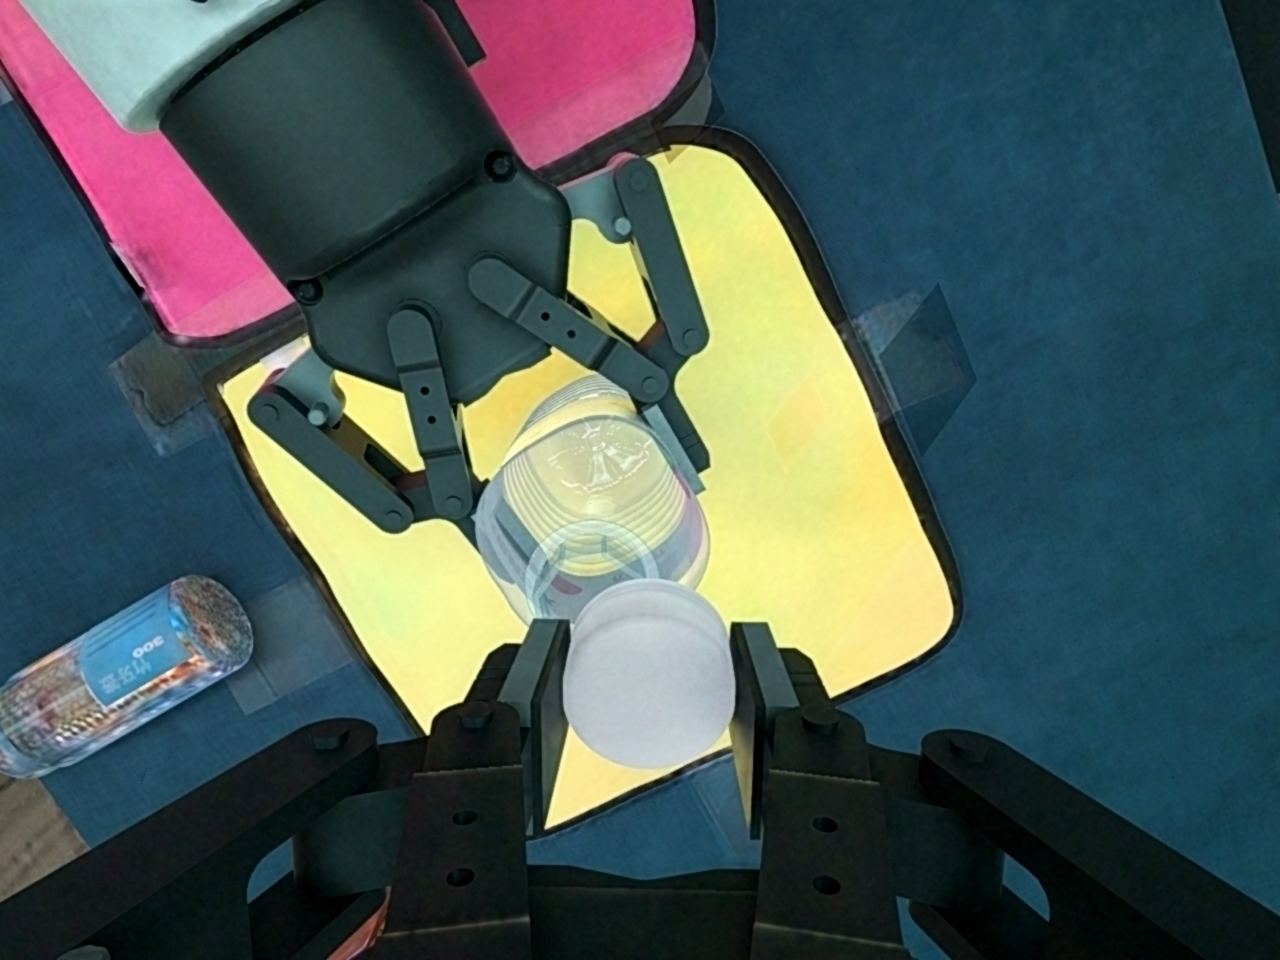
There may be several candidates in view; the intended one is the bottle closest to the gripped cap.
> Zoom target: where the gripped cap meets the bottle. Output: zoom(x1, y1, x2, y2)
zoom(490, 440, 870, 820)
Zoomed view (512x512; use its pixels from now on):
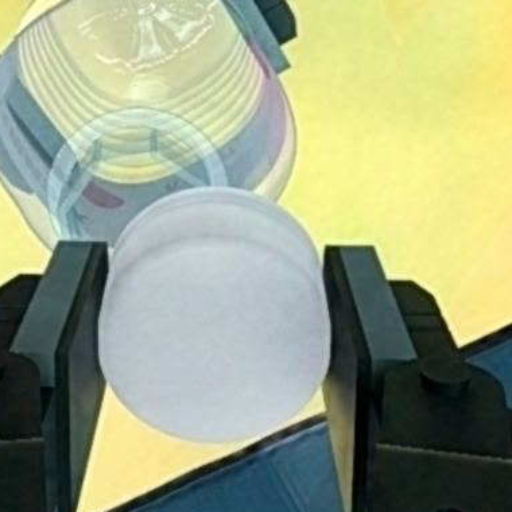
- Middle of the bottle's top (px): [138, 228]
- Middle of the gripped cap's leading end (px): [215, 284]
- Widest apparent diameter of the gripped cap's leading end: 216 px
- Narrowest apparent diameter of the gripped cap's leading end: 190 px
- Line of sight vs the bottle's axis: 21°
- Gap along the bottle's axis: 16.2 mm
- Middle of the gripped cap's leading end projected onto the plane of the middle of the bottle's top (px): [209, 243]
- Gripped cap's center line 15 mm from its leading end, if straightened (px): [221, 330]
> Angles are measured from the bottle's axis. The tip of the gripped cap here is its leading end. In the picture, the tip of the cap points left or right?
right
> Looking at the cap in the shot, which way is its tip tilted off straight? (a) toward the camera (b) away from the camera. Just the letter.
a
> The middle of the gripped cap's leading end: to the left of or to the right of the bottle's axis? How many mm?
Right, 11.5 mm
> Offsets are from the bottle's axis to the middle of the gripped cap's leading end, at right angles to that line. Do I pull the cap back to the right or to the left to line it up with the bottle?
left
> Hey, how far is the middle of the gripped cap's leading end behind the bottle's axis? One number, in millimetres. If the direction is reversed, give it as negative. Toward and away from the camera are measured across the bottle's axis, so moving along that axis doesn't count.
+3.1
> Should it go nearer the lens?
Yes
